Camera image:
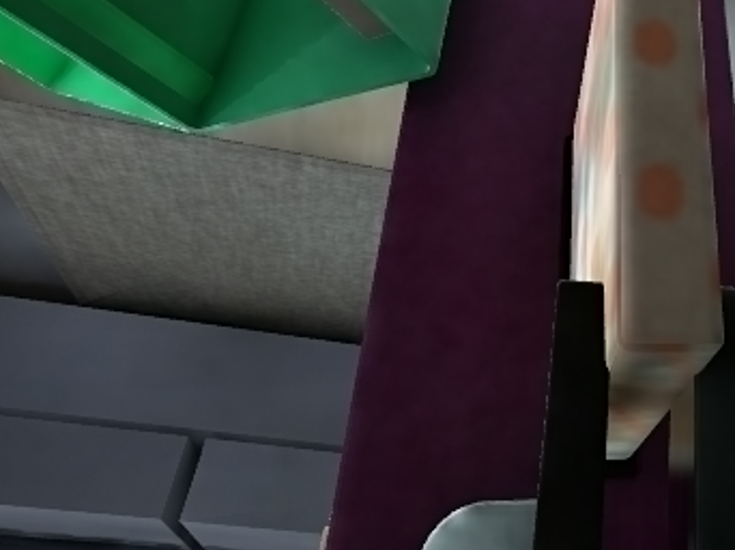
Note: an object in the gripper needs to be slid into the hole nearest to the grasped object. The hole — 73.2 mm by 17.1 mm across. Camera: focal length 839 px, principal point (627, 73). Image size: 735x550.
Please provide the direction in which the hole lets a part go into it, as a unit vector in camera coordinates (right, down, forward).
[-0.10, 0.58, 0.81]
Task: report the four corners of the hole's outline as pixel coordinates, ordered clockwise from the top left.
(564, 133), (637, 136), (643, 478), (549, 477)
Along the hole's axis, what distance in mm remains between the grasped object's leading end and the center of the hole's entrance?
4.6 mm
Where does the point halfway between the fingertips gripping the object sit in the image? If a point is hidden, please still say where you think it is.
(642, 319)
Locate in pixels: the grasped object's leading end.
(599, 277)
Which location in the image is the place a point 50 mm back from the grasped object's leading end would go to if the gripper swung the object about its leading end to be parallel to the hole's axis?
(624, 152)
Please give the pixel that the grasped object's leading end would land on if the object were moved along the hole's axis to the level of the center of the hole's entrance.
(598, 285)
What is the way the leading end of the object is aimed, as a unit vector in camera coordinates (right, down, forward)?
[-0.10, 0.53, 0.84]
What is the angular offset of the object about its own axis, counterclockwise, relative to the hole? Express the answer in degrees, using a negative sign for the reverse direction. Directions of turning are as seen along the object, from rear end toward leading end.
+1
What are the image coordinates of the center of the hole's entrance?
(599, 285)
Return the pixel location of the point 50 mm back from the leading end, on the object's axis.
(622, 171)
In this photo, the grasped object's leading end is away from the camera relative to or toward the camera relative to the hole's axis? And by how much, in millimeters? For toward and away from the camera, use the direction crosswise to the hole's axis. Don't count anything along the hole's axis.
Toward, 0.1 mm
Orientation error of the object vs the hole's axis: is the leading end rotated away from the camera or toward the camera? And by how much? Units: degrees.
Away, 4 degrees
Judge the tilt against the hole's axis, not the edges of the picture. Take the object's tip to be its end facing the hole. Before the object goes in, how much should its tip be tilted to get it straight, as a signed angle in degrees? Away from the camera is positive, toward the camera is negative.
-4°
